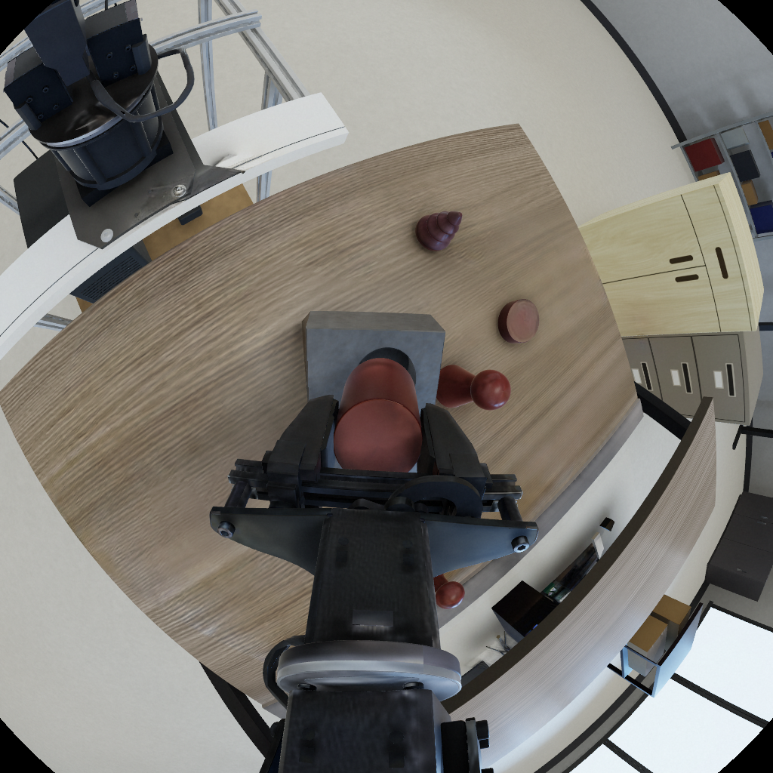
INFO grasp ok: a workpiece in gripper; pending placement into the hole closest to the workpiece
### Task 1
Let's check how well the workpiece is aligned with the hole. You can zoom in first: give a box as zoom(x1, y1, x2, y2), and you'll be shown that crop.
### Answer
zoom(290, 300, 470, 480)
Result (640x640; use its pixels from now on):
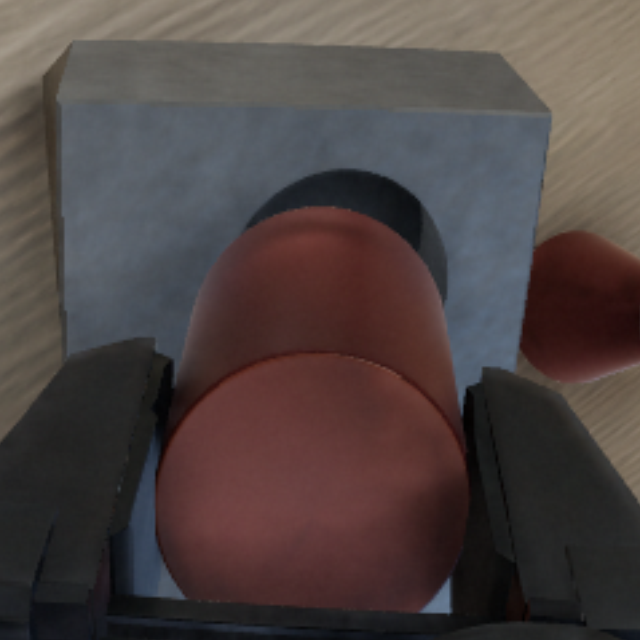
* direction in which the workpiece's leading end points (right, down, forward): [-0.02, -0.44, 0.90]
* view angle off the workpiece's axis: 28.0 deg
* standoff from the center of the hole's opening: 29.8 mm
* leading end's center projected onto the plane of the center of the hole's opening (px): (297, 255)
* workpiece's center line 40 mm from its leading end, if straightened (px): (356, 517)
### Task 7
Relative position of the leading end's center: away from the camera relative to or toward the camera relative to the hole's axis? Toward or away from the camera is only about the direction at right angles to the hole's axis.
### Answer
toward
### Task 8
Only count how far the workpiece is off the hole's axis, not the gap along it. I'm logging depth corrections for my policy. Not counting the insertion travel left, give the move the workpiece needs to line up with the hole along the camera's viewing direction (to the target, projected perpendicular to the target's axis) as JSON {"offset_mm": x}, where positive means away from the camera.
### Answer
{"offset_mm": 8.2}
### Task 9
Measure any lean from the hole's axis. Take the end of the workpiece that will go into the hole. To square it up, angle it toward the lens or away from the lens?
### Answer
Toward the lens
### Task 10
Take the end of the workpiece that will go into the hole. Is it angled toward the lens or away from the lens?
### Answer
Away from the lens
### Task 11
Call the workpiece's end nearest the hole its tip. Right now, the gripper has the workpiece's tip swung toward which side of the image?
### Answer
Right
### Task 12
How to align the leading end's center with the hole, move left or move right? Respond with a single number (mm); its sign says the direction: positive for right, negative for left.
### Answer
4.8
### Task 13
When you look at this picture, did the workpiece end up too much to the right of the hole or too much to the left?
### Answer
left
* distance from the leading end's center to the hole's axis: 9.5 mm
